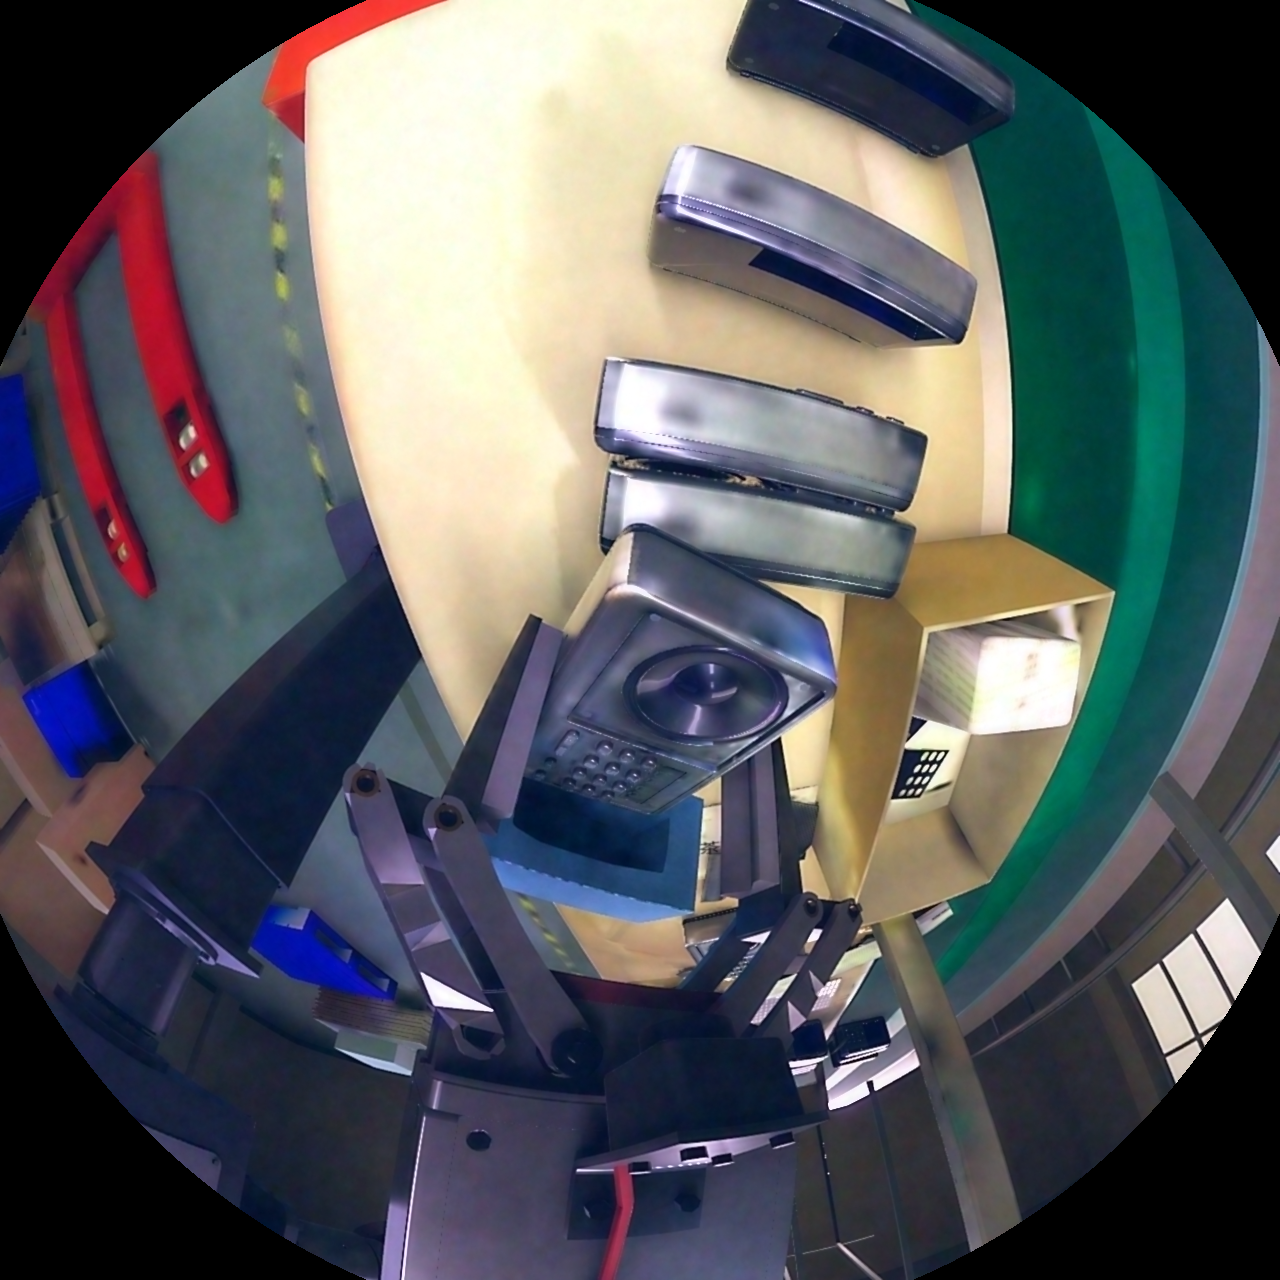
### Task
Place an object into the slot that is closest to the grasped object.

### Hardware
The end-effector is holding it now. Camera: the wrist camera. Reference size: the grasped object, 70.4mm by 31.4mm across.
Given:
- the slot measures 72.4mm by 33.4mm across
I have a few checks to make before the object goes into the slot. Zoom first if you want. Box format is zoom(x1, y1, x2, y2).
zoom(320, 470, 820, 970)
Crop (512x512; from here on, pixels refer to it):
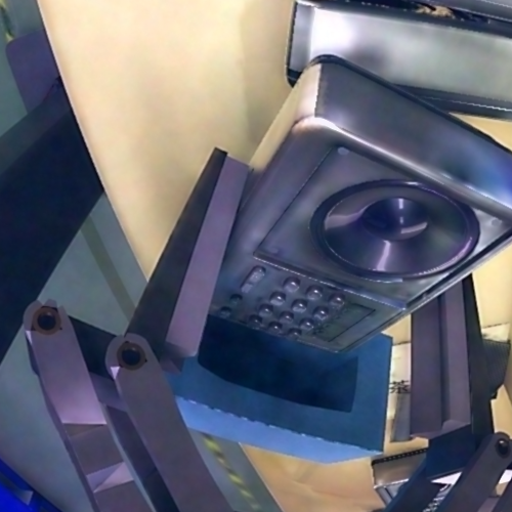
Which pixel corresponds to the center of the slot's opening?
(283, 361)
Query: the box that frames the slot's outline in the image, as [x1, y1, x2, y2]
[193, 297, 360, 418]
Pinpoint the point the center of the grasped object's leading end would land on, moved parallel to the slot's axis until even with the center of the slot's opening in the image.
(259, 315)
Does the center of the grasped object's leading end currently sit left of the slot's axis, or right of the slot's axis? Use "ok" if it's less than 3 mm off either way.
Left
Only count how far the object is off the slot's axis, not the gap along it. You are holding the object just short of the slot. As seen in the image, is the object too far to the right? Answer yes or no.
No
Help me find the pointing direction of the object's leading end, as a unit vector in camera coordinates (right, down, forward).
[-0.45, 0.58, 0.68]
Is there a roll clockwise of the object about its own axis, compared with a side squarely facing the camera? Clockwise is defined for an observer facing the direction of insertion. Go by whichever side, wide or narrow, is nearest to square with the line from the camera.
No
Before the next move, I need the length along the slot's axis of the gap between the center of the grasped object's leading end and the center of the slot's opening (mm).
13
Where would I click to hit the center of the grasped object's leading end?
(271, 305)
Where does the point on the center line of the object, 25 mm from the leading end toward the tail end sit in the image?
(296, 280)
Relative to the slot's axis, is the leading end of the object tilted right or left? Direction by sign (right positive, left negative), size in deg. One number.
1
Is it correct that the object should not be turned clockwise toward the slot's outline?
No
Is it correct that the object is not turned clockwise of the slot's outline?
Yes
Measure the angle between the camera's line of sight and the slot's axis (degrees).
29
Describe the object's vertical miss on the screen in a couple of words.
Too far up
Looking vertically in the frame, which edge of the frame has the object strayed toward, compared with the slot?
The top edge
